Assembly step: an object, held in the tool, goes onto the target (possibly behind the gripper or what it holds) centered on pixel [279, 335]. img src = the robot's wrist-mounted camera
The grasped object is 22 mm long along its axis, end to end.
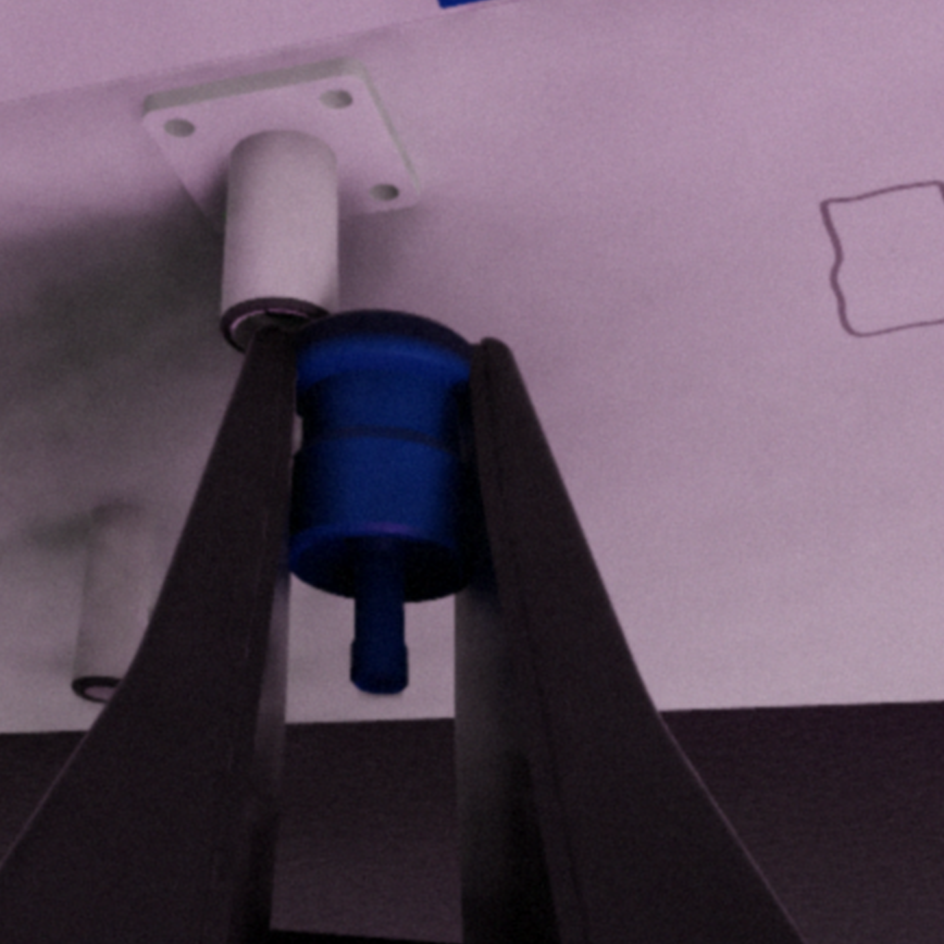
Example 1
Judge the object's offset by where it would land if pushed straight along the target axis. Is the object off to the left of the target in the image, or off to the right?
It's off to the right.
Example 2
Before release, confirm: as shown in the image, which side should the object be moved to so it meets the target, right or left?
Left
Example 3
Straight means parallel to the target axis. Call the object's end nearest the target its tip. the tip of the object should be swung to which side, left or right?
left
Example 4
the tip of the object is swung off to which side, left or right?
right
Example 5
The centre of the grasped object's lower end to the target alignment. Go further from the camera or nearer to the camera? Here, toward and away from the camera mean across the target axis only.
nearer
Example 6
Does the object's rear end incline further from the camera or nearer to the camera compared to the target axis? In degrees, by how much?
0 degrees
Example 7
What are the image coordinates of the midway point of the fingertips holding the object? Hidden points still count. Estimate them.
(387, 395)
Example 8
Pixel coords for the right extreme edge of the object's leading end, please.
(479, 361)
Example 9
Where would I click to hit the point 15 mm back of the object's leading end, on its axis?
(379, 574)
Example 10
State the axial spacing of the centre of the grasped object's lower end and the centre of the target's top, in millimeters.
0.5
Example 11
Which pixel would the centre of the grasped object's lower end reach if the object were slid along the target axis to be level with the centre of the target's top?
(380, 349)
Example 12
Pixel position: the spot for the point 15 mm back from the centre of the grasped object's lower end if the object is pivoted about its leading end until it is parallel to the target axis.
(386, 574)
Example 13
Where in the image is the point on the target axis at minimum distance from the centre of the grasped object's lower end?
(278, 341)
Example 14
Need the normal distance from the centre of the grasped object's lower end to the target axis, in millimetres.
7.2
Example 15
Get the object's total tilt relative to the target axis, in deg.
2
